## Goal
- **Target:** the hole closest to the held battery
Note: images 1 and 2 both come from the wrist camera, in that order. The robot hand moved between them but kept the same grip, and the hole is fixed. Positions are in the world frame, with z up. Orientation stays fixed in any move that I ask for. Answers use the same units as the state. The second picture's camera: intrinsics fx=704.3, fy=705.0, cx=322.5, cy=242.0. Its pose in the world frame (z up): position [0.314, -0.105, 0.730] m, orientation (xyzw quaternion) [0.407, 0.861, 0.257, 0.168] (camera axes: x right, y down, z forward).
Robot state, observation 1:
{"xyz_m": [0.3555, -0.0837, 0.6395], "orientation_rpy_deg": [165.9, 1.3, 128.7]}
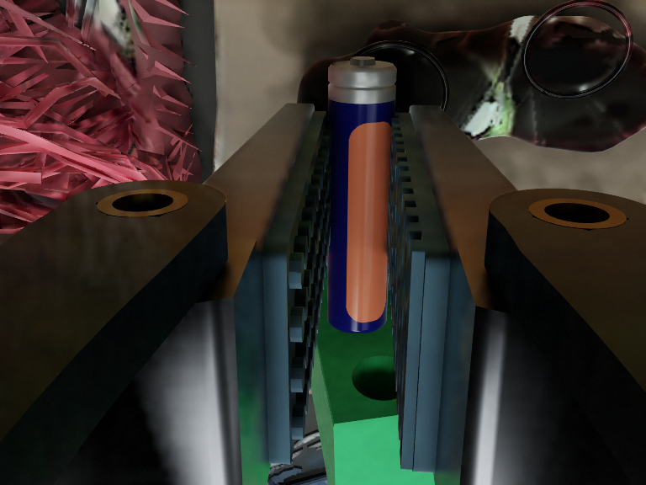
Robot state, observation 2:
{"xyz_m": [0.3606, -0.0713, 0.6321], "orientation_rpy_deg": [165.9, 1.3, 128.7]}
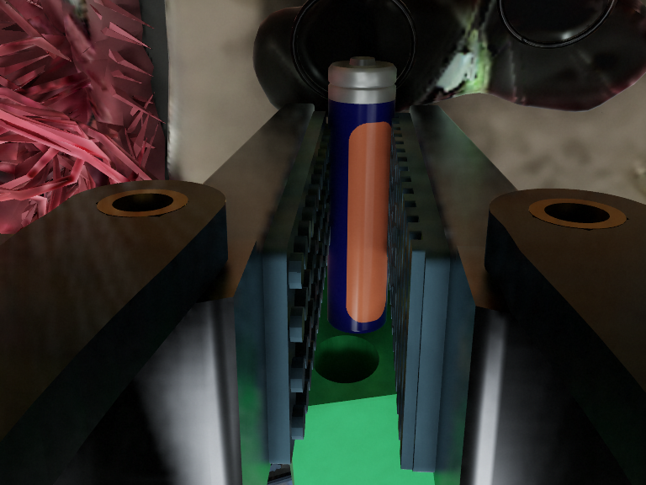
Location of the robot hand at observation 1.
[0.3555, -0.0837, 0.6395]
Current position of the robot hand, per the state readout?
[0.3606, -0.0713, 0.6321]
